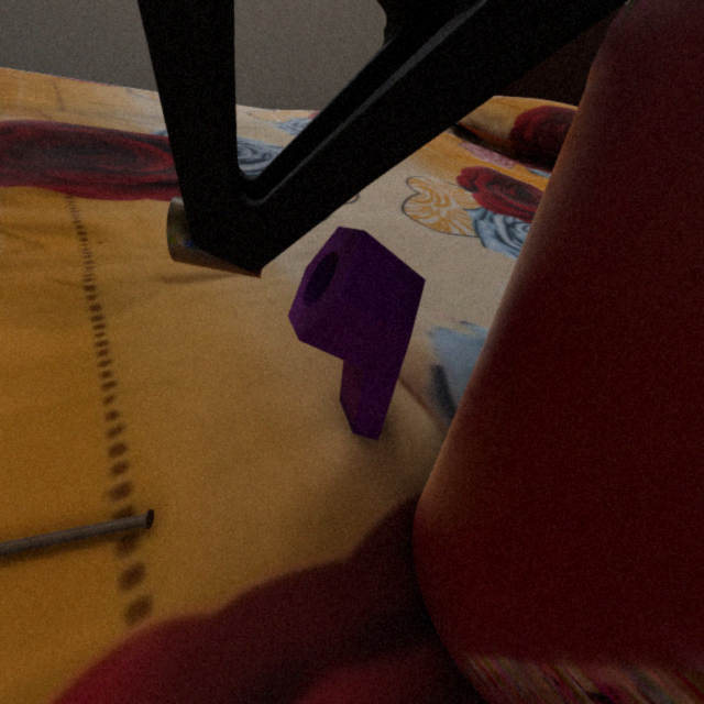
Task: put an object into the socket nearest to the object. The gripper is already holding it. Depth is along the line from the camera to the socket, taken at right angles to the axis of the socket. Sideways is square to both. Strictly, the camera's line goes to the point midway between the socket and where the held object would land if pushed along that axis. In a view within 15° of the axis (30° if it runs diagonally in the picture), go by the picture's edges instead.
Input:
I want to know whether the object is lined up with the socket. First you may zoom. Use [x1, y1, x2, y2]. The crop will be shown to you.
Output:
[130, 100, 370, 340]
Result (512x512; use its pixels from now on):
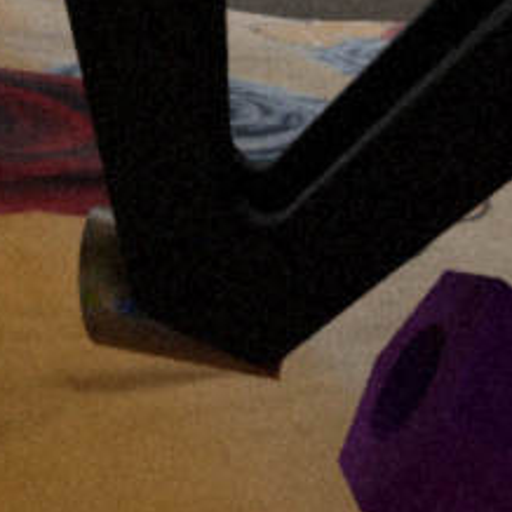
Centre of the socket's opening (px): (405, 382)
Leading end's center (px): (286, 321)
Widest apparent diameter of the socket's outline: 133 px
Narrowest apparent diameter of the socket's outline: 43 px
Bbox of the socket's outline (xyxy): [370, 323, 444, 441]
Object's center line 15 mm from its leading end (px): (150, 289)
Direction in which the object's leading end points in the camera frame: [0.93, 0.11, 0.34]
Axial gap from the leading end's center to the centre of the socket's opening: 16.0 mm
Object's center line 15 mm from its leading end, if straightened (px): (158, 244)
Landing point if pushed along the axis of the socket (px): (394, 385)

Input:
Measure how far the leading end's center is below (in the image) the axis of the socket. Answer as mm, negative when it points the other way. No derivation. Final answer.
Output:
1.1

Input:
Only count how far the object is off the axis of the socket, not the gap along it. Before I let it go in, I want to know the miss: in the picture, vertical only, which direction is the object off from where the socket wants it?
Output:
Down

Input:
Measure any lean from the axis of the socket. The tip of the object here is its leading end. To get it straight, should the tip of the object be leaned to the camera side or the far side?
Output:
Lean it 7° to the far side.

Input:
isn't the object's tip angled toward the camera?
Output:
yes

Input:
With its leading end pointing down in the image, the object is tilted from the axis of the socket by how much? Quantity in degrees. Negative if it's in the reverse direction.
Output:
-19

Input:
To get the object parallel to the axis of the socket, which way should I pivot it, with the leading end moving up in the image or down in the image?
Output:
Down

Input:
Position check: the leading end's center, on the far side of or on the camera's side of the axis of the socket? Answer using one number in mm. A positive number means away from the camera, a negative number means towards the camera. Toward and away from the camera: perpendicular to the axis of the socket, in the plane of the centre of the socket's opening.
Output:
3.4

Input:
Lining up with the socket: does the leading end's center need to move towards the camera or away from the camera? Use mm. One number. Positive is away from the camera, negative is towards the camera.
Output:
-3.4
